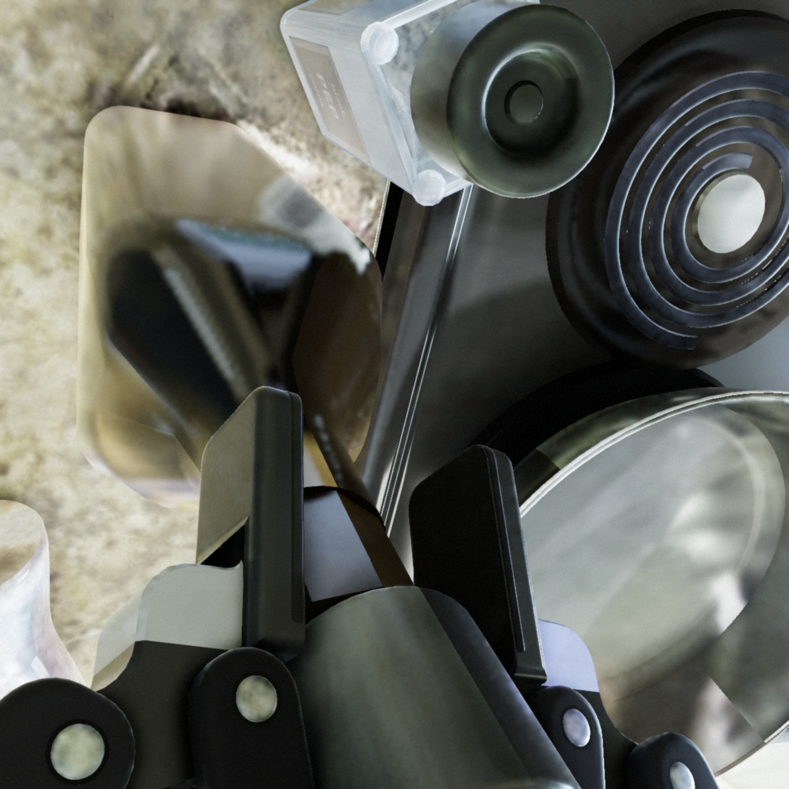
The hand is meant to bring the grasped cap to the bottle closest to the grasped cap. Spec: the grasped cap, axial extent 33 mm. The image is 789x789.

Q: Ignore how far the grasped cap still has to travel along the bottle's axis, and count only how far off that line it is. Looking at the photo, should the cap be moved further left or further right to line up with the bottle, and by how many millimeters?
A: Further left, 2 mm

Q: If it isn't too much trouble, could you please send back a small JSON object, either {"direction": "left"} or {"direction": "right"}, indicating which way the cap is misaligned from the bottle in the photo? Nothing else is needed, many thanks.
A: {"direction": "right"}

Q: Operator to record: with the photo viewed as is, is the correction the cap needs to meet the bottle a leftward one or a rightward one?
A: Leftward

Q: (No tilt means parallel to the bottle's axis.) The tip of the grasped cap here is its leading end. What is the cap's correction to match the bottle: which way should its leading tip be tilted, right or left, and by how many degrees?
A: Right, 2 degrees

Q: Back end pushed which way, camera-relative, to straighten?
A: Toward the camera.

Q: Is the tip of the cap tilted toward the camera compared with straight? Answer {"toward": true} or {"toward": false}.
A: {"toward": true}
